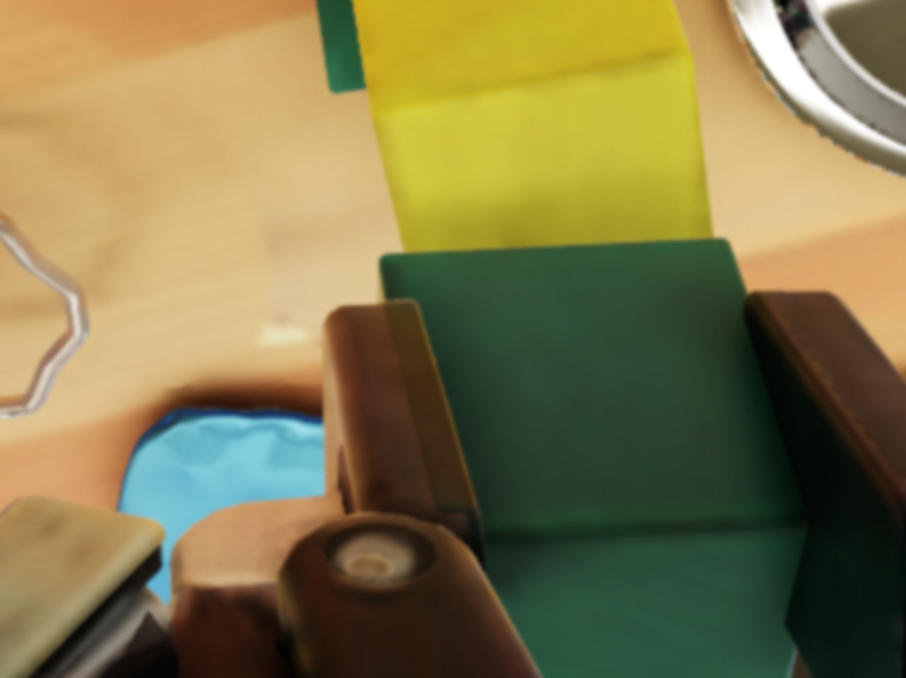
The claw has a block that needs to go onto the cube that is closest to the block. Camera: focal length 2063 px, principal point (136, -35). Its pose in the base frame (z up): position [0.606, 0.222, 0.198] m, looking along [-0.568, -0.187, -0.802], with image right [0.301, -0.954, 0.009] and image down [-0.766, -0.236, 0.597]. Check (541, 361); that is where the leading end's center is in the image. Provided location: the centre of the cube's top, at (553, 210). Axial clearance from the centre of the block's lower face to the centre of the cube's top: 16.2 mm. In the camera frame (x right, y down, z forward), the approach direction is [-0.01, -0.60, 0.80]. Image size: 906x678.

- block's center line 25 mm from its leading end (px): (598, 605)
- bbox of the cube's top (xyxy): [372, 54, 721, 350]
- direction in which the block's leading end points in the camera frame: [-0.02, -0.60, 0.80]
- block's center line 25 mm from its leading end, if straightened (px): (595, 604)
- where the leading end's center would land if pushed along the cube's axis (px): (512, 230)
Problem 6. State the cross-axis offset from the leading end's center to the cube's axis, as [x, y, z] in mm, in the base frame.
[3.4, -2.7, 0.0]
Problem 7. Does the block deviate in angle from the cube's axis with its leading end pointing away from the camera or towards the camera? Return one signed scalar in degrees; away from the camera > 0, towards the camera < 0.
-0.4
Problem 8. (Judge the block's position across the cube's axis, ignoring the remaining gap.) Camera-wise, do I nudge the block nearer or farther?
nearer
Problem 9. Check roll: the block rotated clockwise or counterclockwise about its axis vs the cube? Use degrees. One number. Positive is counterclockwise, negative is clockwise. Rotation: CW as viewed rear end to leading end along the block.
-10.4
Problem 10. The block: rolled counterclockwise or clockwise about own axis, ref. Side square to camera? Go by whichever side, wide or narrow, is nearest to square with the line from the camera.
clockwise
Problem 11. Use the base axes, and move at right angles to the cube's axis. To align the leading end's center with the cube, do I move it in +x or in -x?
+x
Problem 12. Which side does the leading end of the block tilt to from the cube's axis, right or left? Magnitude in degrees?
left, 0.5°
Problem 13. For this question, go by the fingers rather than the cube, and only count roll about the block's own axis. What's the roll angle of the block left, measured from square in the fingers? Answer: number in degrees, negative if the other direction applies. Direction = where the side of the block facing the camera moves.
0.6
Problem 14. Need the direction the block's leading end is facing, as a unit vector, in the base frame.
[0.00, 0.01, -1.00]
